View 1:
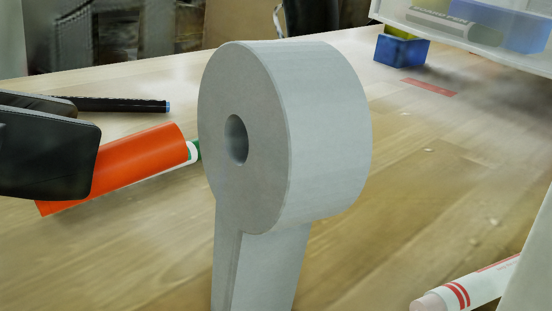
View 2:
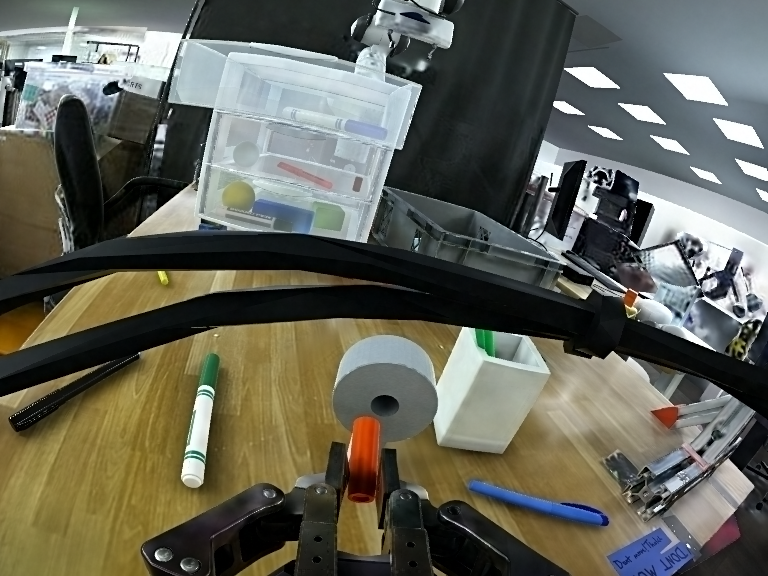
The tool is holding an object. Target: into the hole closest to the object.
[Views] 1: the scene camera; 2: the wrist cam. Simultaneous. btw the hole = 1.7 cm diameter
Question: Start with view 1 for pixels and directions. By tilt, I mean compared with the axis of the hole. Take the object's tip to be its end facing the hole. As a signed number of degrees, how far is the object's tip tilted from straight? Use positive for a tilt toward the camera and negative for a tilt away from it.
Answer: +3°
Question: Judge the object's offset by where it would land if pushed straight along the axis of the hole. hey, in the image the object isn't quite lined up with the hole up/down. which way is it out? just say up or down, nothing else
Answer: up
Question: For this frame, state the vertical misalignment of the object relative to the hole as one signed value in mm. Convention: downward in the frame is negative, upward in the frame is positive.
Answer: +2.1 mm
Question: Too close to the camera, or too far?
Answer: Too far.
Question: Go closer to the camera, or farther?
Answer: Closer.
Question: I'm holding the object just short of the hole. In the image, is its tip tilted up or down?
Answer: Up
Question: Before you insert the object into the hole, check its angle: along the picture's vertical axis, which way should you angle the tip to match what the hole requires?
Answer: Down
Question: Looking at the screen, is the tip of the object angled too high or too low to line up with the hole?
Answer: Too high
